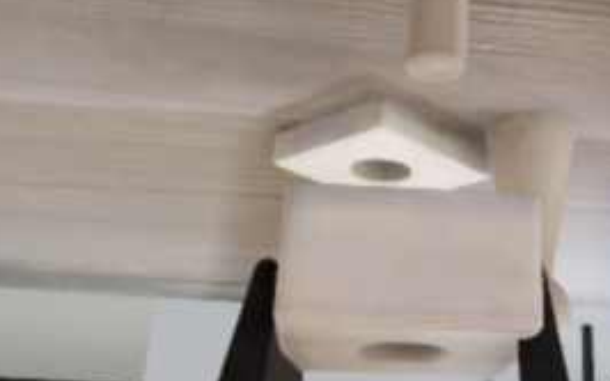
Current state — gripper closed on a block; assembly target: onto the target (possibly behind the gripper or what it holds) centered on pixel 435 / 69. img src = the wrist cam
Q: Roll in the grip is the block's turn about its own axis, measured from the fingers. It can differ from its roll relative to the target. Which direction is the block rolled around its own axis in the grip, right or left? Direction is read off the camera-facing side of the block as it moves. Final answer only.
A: Right
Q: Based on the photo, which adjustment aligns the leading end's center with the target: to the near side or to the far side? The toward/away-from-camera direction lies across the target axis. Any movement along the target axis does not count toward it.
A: Far side
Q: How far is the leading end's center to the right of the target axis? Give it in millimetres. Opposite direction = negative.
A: -3
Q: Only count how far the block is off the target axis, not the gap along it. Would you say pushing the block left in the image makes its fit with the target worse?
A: Yes
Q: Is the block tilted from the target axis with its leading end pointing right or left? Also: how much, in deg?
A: 2° left
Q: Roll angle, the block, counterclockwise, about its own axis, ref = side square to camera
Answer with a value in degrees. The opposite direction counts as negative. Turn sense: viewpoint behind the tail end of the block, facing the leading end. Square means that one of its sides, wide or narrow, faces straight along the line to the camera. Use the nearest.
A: -4
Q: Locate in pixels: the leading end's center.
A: (405, 225)
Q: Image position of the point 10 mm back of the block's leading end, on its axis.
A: (403, 304)
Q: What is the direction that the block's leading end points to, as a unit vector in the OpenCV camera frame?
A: [0.00, -0.87, 0.49]
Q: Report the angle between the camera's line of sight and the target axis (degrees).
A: 63
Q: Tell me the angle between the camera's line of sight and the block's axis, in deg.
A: 72
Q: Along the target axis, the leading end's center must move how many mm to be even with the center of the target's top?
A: 24 mm
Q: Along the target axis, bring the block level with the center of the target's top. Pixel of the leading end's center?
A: (416, 58)
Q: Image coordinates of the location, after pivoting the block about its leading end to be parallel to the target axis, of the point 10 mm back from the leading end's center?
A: (400, 303)
